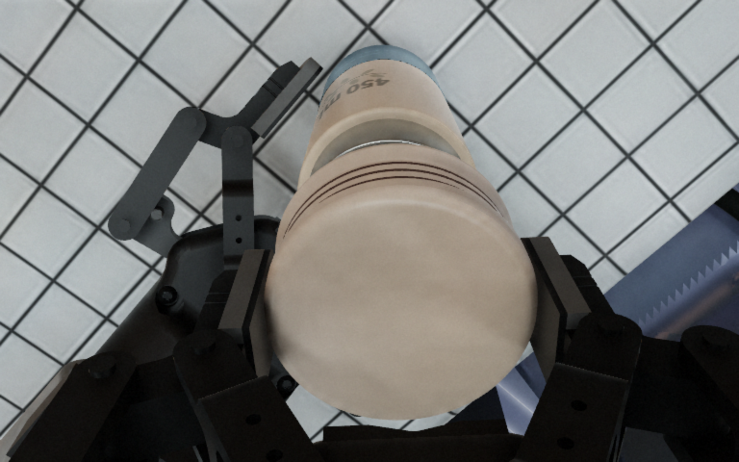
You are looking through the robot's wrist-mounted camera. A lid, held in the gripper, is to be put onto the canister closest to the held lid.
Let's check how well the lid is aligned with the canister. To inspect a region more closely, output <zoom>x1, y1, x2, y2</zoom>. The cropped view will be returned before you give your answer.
<zoom>240, 42, 660, 462</zoom>
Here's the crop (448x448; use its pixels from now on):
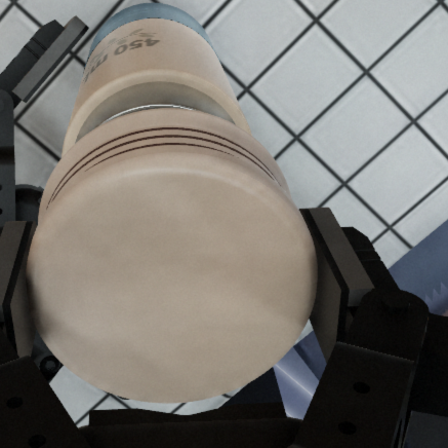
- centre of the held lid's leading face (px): (165, 227)
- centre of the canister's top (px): (160, 195)
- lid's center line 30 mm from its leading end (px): (172, 294)
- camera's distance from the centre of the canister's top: 21.8 cm
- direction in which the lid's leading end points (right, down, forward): [-0.02, -0.45, 0.89]
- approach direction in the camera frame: [0.00, -0.40, 0.92]
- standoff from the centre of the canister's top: 32 mm
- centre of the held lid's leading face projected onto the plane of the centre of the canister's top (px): (162, 181)
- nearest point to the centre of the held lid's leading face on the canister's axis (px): (164, 243)
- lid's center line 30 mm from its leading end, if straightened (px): (170, 287)
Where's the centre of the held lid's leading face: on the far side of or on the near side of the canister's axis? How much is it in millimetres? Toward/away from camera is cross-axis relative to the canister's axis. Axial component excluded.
near side, 5 mm
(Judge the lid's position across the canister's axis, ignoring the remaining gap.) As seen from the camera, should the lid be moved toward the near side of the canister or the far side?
far
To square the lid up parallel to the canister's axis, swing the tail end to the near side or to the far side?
near side
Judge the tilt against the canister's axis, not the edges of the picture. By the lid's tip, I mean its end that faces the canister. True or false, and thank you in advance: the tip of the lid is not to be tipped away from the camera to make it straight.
False
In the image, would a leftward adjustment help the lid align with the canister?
Yes
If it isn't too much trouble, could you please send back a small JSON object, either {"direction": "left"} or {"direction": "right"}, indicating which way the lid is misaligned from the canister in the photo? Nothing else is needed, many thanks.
{"direction": "right"}
